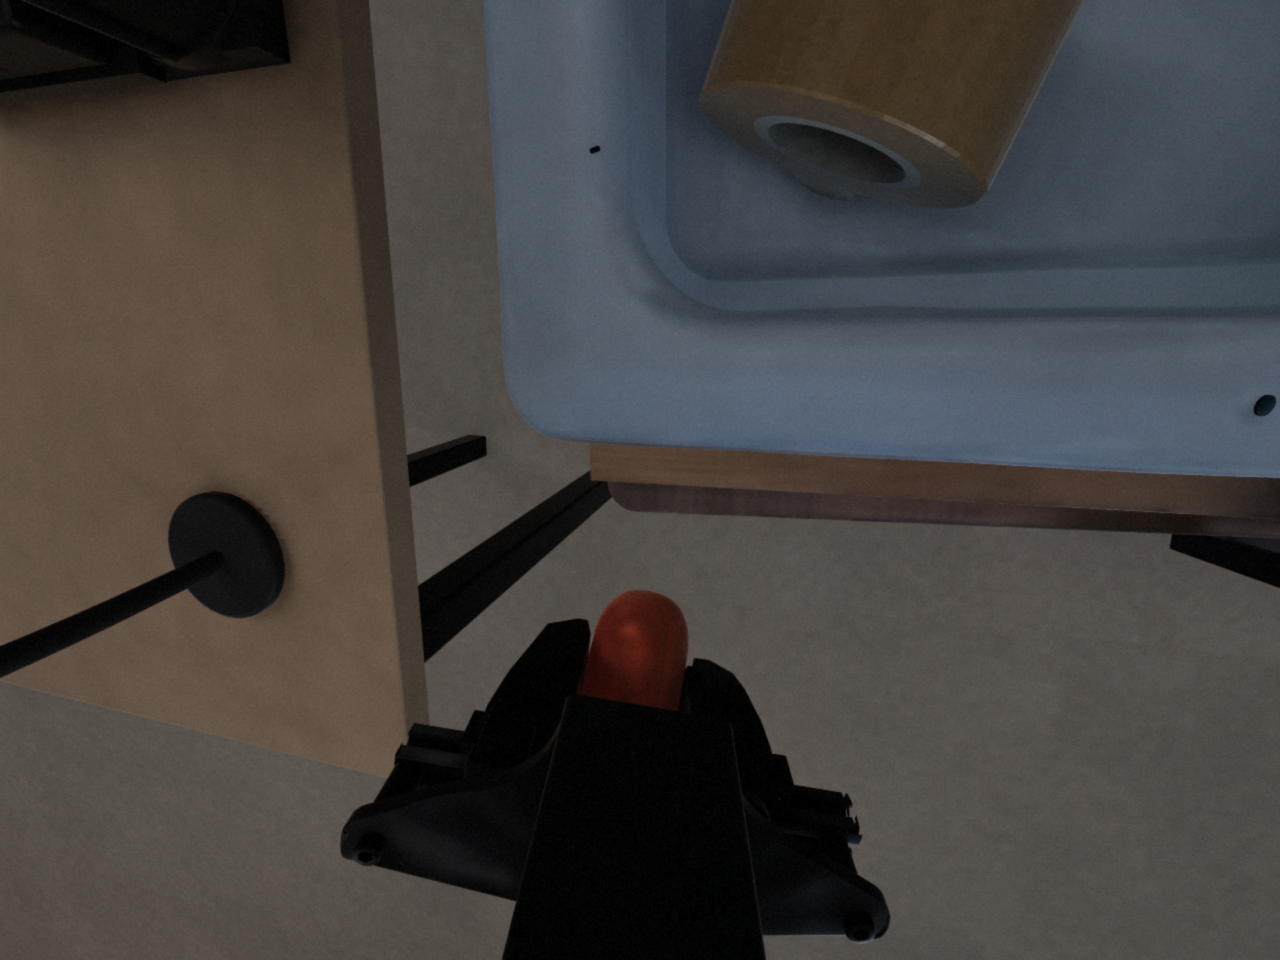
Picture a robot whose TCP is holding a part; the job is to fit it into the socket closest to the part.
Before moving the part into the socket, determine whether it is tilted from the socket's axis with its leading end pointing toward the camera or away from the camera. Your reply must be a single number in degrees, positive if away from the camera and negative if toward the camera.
22

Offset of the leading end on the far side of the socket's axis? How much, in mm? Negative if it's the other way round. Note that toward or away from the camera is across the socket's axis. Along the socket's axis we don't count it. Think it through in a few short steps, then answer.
Leading end at [650, 591], socket at [835, 154]
Gap along the axis ≈ 112.9 mm
Pushed straight in, it lands at [825, 167]
Its miss has a component of 15.0 px away from the camera
Scale that way ≈ 1.22 px/mm
Offset = 15.0 / 1.22 = 12.3 mm
=> 12.3

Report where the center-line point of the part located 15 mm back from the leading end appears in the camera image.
[640, 644]

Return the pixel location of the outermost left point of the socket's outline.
[767, 131]

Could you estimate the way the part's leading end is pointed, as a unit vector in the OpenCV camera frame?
[0.18, -0.98, 0.07]

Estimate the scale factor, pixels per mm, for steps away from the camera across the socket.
1.3
